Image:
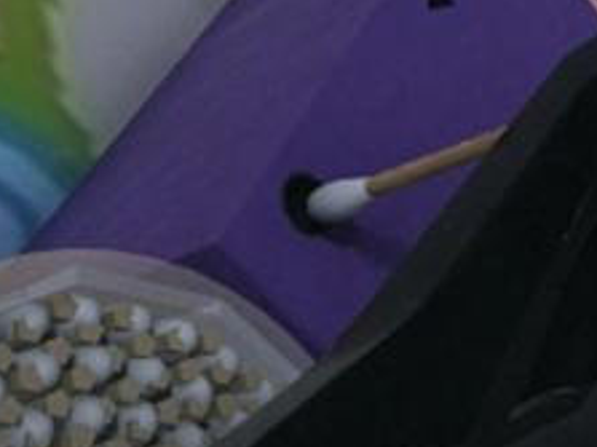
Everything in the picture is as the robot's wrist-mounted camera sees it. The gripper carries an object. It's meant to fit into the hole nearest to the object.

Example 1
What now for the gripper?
Swing the object's back end 5° away from the camera, pivoting on its leading end. Then push it straight in.
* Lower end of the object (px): (312, 210)
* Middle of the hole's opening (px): (308, 204)
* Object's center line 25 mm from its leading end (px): (479, 148)
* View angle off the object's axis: 41°
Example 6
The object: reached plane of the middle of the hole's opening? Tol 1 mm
Yes
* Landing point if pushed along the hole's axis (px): (309, 211)
